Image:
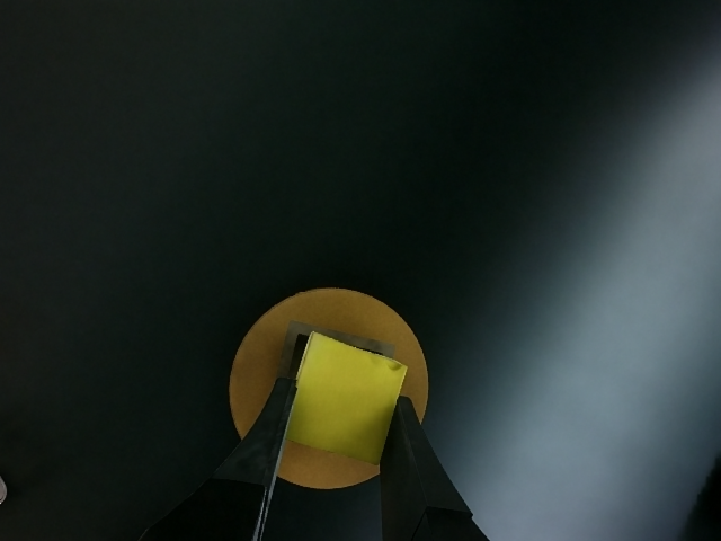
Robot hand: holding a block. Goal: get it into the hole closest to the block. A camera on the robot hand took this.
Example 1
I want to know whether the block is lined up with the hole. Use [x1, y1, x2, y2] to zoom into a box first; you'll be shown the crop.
[230, 270, 440, 480]
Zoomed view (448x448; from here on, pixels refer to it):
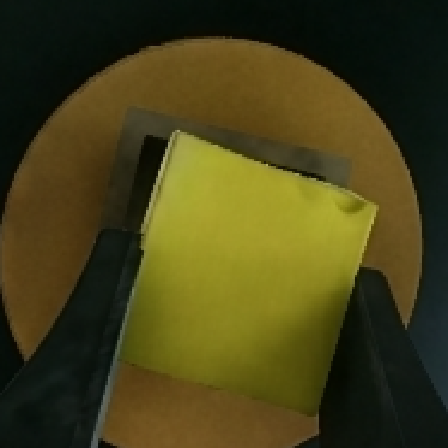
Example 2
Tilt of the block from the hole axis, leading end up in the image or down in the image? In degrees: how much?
6.5° down
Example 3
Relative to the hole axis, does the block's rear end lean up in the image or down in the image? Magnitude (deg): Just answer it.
6.5° up
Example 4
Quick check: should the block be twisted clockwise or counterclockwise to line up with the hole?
counterclockwise
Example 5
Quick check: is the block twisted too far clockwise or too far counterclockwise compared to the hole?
clockwise
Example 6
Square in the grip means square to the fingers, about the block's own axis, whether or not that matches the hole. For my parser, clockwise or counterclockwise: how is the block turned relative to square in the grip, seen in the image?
clockwise
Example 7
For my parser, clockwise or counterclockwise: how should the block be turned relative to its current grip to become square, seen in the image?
counterclockwise
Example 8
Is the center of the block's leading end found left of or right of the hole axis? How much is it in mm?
2 mm right
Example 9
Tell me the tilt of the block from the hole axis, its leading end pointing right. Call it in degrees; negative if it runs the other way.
0.1
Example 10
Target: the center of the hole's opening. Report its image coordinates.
(216,251)
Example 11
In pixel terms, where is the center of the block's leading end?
(229,252)
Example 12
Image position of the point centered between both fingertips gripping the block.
(229,293)
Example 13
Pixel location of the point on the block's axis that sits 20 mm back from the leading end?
(237,265)
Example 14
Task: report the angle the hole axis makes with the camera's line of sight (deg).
12.9
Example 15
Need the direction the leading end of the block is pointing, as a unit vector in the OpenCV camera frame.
[-0.12, 0.14, 0.98]
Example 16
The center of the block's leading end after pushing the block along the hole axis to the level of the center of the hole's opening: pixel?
(227,247)
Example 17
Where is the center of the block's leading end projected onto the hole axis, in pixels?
(217,256)
